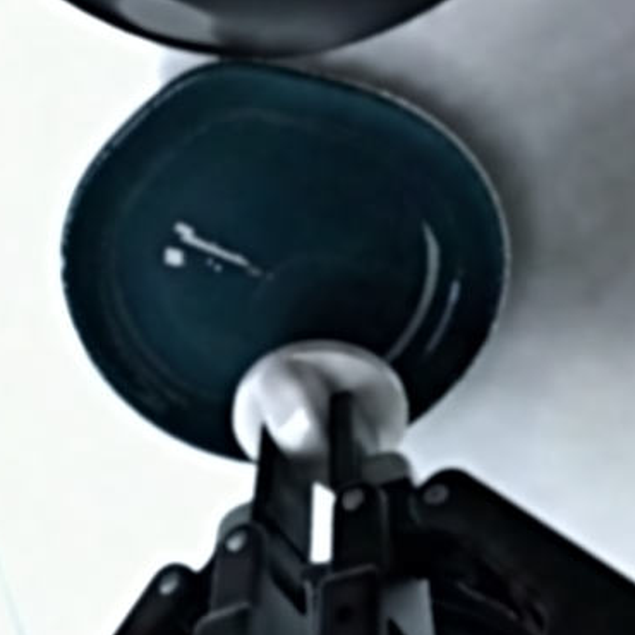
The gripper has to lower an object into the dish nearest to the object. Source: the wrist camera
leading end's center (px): [319, 410]
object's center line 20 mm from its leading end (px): [321, 457]
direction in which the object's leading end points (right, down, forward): [0.05, -0.56, 0.83]
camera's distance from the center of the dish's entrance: 19.1 cm
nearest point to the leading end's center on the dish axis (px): [277, 314]
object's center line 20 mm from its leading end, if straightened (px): [321, 453]
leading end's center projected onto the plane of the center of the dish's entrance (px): [319, 391]

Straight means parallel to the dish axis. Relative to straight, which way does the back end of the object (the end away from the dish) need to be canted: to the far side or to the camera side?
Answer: Camera side

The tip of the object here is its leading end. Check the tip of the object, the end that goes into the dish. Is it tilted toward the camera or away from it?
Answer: Toward the camera

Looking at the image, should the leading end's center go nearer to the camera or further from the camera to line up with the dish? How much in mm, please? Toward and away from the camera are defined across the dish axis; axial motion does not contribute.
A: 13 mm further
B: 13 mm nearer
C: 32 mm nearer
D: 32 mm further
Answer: C

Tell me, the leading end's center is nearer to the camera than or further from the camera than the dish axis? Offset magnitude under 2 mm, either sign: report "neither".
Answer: further
